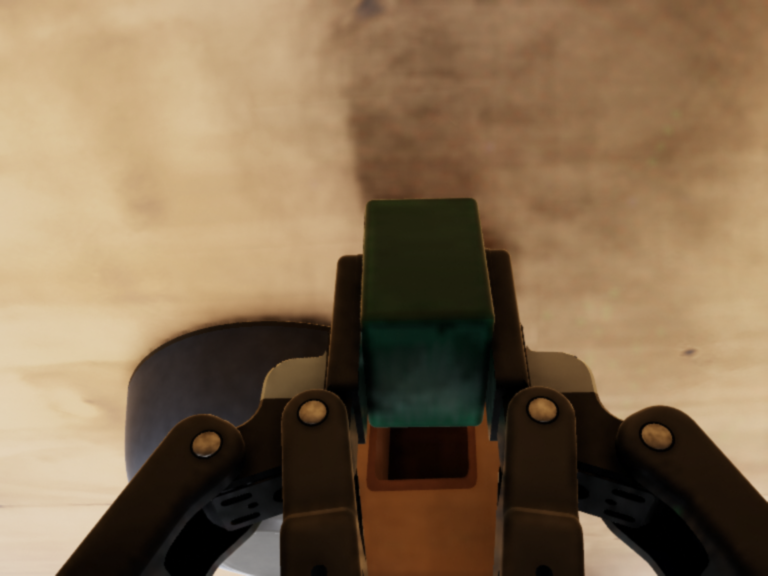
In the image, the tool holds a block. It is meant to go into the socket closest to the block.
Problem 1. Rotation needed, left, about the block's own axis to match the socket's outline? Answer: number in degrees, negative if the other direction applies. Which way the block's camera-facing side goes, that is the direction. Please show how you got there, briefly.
Across its leading end, its midline runs from (370, 363) to (475, 361)
Matched to the socket, that would run from (370, 361) to (475, 363)
So it's rolled about 3° right
Answer: 3
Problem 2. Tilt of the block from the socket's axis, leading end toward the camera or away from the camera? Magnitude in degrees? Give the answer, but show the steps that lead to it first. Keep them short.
Leading end at (422, 362)
30 mm back along its center line: (424, 272)
If it were straight, that would be at (405, 280)
The difference has a component of 4.9 px away from the camera
At about 3.43 px/mm, that's 4.9 / 3.43 = 1.4 mm
Its back end leans asin(1.4 / 30) = 3° that way, so its leading end points toward the camera
Answer: toward, 3°
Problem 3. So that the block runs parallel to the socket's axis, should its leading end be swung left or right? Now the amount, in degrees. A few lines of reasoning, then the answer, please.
Leading end at (422, 362)
30 mm back along its center line: (424, 272)
If it were straight, that would be at (405, 280)
The difference has a component of 20.4 px right
At about 4.7 px/mm, that's 20.4 / 4.7 = 4.3 mm
Its back end leans asin(4.3 / 30) = 8° that way, so its leading end points left
Answer: right, 8°
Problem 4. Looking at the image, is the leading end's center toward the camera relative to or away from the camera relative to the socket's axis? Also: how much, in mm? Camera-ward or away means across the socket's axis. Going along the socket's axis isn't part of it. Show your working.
Leading end at (422, 362), socket at (421, 417)
Gap along the axis ≈ 45.2 mm
Pushed straight in, it lands at (442, 452)
Its miss has a component of 38.4 px toward the camera
Scale that way ≈ 2.97 px/mm
Offset = 38.4 / 2.97 = 12.9 mm
Answer: toward, 12.9 mm
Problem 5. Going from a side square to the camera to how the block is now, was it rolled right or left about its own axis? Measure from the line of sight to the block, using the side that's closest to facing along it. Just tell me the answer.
right
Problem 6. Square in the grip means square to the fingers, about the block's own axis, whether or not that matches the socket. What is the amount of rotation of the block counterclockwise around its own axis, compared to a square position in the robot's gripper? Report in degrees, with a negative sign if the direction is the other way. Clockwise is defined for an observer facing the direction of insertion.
1
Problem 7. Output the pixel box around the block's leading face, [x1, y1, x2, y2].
[368, 304, 483, 430]
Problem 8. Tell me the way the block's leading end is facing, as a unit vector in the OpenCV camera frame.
[0.03, 0.72, 0.70]
